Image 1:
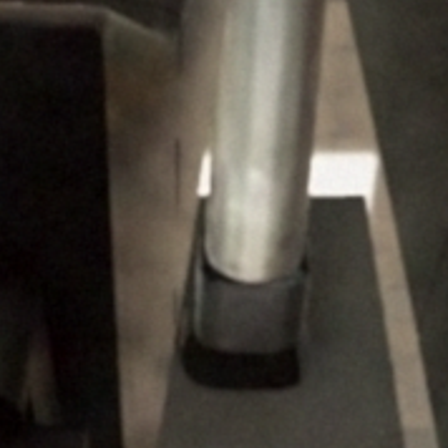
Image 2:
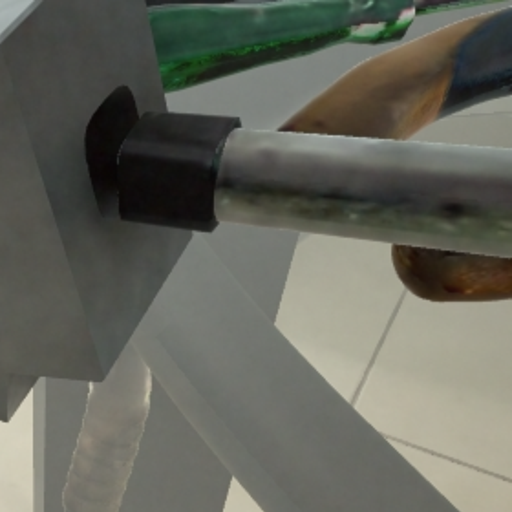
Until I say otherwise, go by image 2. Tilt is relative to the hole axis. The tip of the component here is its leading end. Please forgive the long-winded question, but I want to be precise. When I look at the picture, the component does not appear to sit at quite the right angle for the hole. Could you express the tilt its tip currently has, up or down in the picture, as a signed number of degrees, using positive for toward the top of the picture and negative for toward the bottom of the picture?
+9°
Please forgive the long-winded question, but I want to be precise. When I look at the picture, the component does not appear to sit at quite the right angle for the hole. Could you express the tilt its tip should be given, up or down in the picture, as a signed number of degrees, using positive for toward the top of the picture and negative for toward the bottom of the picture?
-9°
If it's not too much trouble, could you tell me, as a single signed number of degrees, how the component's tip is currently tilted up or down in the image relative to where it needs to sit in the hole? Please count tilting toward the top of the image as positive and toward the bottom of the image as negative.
+9°
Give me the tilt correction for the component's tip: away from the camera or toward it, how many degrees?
Away from the camera, 7°
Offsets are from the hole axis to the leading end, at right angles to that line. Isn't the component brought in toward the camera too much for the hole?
No
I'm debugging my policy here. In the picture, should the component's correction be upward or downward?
Upward
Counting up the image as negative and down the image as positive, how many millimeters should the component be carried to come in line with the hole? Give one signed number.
-1.9 mm
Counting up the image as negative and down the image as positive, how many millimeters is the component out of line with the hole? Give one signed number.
+1.9 mm
